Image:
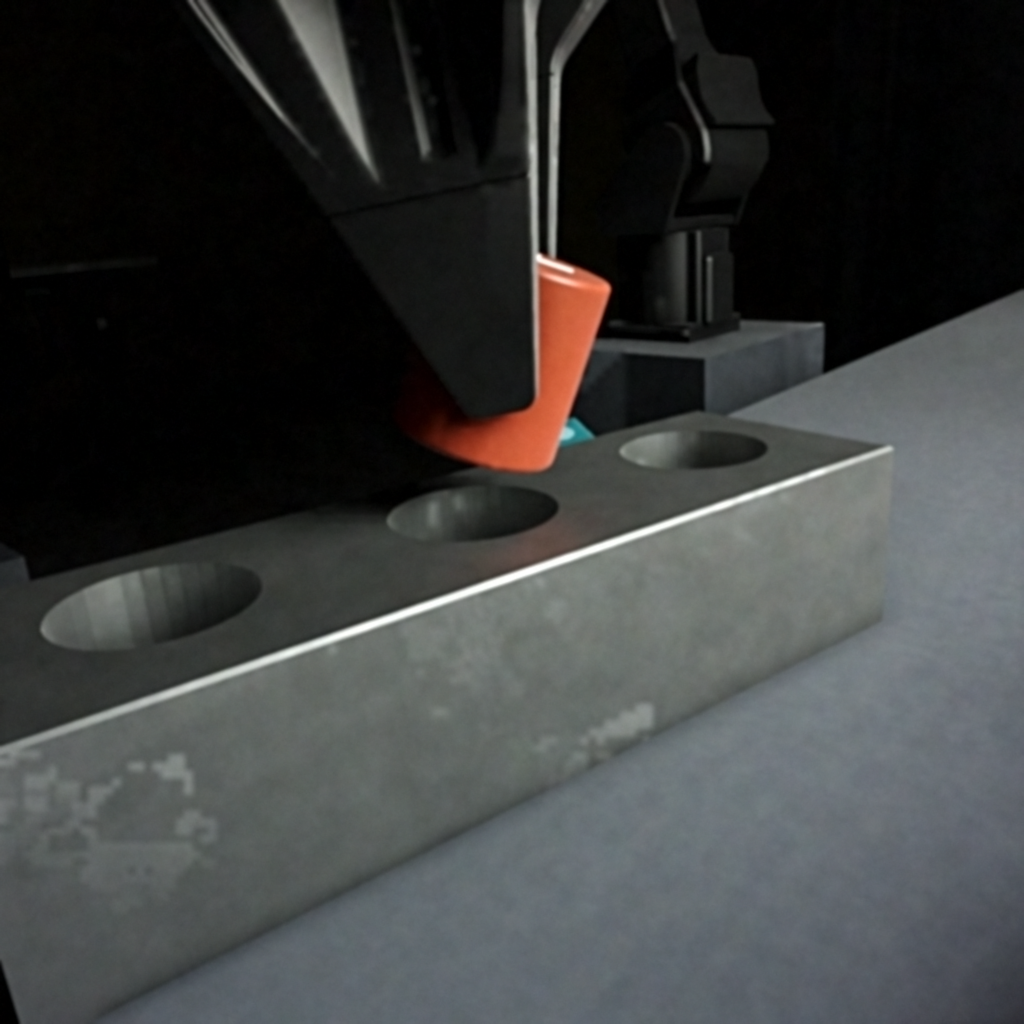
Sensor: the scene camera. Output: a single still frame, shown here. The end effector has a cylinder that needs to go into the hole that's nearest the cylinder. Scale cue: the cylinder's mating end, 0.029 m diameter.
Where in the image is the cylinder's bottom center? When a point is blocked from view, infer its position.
(472, 440)
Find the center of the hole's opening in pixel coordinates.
(473, 511)
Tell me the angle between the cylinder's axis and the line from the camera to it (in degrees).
74
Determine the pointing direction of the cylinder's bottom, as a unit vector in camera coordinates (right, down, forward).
[-0.31, 0.89, 0.34]
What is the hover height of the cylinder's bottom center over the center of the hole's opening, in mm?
11.2
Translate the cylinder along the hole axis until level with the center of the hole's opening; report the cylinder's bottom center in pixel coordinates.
(477, 501)
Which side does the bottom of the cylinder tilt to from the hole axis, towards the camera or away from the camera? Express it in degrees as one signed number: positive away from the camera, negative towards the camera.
4
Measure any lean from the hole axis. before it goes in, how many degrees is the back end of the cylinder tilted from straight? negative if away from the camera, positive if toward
+4°
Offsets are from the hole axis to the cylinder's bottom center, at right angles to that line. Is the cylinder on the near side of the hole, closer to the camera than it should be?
No
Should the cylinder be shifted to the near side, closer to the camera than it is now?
Yes
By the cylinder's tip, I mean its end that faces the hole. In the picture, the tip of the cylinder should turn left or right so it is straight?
right
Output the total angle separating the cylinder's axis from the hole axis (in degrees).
22
